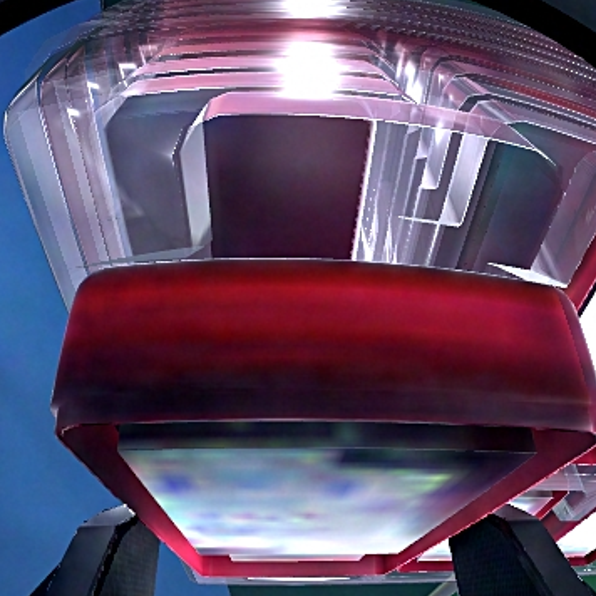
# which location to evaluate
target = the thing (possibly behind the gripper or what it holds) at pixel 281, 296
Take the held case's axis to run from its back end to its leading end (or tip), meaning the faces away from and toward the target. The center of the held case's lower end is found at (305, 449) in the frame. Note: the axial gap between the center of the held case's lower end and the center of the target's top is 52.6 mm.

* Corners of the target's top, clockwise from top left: (197, 105), (378, 109), (328, 414), (227, 414)
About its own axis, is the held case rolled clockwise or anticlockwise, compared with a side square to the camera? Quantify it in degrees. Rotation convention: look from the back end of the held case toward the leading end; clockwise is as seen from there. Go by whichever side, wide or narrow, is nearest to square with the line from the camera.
5° clockwise
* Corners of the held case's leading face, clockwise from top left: (72, 264), (577, 284), (383, 515), (200, 516)
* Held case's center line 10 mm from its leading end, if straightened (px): (307, 492)
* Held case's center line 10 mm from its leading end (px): (306, 495)
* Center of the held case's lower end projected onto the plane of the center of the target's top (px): (298, 285)
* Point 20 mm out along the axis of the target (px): (282, 347)
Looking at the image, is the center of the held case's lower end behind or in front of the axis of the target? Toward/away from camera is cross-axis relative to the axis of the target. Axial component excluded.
In front
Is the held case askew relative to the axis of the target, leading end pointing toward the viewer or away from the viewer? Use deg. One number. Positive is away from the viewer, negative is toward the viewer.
-10
